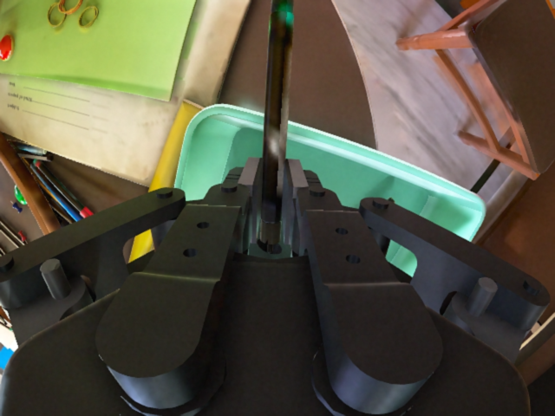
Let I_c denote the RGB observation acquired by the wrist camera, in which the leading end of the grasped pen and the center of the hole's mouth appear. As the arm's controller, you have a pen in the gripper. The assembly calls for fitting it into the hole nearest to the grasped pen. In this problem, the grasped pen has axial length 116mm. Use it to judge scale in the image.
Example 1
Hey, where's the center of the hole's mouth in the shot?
[269, 246]
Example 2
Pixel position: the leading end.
[269, 252]
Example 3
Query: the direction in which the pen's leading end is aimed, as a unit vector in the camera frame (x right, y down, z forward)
[-0.05, 0.93, 0.36]
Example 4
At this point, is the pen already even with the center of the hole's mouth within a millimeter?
yes
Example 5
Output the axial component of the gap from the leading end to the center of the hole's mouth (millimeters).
0.8
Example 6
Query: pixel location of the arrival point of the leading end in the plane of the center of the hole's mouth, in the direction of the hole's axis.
[269, 254]
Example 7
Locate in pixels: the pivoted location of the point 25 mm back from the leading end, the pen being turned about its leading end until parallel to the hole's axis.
[287, 209]
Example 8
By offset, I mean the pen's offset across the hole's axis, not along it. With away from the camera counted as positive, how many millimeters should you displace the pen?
6.8 mm
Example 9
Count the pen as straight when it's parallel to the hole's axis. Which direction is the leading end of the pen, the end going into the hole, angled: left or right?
right
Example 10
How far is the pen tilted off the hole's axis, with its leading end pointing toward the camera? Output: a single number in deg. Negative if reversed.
3
